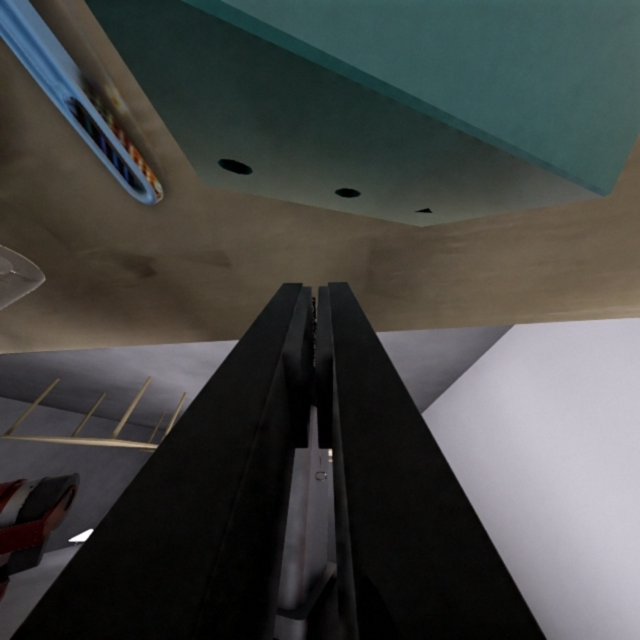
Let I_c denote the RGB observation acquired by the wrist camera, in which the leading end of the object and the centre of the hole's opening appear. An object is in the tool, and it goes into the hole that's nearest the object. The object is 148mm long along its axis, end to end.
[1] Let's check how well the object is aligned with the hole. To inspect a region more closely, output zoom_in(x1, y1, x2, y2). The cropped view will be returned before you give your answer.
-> zoom_in(220, 110, 460, 350)
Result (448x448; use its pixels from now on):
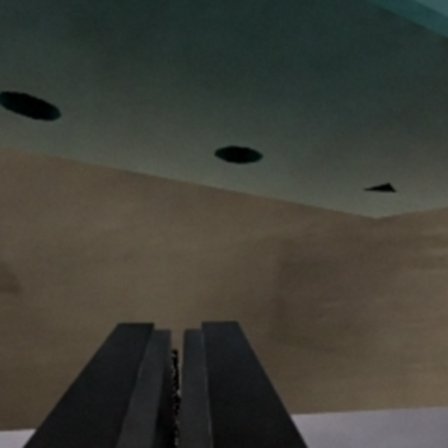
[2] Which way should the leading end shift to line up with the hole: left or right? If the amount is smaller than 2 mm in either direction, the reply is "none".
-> right
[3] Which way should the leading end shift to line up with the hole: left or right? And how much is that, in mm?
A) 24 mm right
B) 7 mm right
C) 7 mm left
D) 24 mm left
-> B
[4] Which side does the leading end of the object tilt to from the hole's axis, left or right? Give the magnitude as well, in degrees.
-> 5° left
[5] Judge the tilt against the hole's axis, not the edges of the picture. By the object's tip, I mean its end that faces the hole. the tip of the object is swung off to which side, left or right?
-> left
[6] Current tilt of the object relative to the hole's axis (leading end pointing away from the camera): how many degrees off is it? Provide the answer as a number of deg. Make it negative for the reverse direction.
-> -15
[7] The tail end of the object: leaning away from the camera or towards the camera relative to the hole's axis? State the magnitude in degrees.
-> 15° away
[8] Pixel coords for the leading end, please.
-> [175, 349]
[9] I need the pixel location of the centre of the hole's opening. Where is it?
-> [238, 155]
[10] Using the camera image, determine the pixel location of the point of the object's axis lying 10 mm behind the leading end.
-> [177, 397]
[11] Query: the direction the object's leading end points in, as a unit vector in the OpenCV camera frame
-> [-0.02, -0.85, -0.53]
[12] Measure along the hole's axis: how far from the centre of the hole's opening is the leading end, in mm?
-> 30 mm
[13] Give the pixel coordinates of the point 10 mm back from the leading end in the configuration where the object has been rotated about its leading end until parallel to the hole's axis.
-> [171, 403]
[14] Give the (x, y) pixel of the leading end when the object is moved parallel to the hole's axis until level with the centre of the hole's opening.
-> [190, 149]
